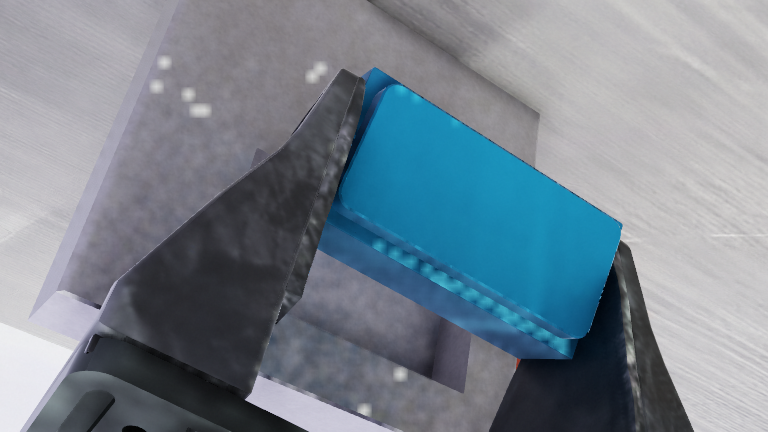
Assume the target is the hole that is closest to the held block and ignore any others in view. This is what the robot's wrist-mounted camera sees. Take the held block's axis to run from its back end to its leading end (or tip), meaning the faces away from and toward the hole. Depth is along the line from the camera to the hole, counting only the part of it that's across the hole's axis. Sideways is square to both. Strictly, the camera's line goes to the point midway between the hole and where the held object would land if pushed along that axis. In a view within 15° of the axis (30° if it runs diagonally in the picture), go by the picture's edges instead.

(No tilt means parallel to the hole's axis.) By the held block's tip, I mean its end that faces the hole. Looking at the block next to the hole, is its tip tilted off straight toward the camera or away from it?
Its tip is tilted off away from the camera.

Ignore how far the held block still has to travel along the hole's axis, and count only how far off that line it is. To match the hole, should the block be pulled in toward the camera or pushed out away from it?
Pulled in

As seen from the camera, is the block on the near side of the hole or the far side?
far

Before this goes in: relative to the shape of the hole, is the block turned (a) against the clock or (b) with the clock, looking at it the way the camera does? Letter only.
b

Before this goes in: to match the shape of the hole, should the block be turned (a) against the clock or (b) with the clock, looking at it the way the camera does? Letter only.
a

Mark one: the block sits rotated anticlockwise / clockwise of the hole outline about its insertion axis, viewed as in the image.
clockwise

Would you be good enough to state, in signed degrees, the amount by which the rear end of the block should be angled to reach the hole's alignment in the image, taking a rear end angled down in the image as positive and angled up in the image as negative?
-7°

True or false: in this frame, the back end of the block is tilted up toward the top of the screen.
False
